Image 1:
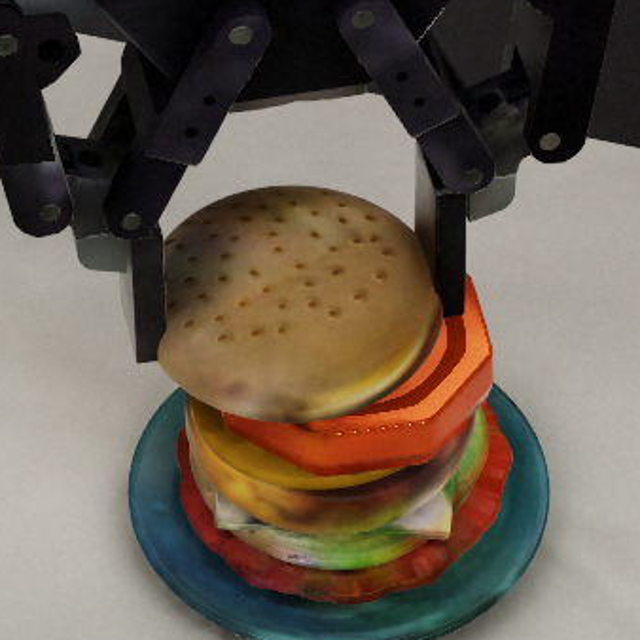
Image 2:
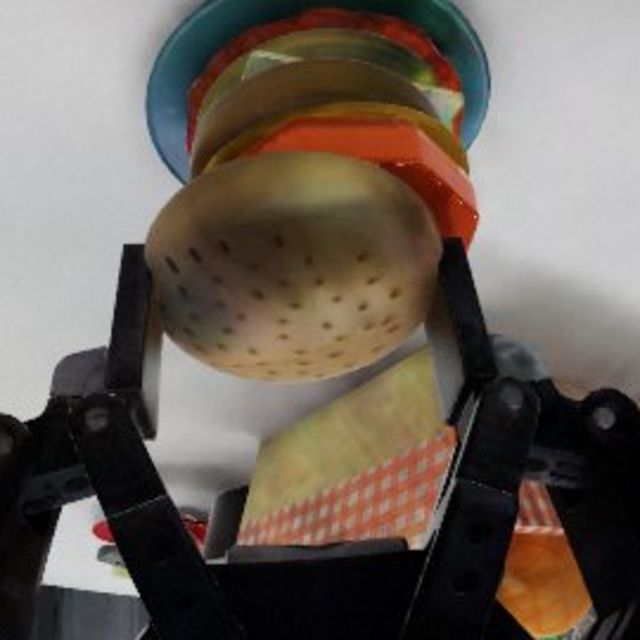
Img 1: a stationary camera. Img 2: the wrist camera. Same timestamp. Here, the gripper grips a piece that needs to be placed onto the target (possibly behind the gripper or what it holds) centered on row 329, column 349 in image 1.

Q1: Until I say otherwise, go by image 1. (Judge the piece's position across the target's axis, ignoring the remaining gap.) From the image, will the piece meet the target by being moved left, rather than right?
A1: No
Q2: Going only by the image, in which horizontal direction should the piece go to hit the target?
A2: Rightward
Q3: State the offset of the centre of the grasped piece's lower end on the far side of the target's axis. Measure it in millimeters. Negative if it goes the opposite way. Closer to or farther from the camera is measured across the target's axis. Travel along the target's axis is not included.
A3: -0.7
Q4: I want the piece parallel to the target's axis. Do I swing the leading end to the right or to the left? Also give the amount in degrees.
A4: 1° left
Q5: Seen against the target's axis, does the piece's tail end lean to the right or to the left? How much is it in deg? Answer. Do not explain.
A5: 1° left
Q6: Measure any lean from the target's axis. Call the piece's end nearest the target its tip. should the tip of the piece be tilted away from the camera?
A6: yes
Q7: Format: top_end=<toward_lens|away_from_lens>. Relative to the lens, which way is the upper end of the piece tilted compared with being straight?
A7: top_end=away_from_lens
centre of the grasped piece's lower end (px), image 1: (291, 321)
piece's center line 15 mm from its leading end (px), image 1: (290, 271)
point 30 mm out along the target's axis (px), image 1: (351, 235)
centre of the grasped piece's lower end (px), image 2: (291, 260)
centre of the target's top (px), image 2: (344, 254)
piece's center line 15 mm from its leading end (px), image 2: (294, 312)
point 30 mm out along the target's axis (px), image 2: (358, 365)
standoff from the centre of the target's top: 3.0 mm
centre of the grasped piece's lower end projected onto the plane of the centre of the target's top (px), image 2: (290, 249)
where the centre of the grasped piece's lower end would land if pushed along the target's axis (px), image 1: (291, 330)
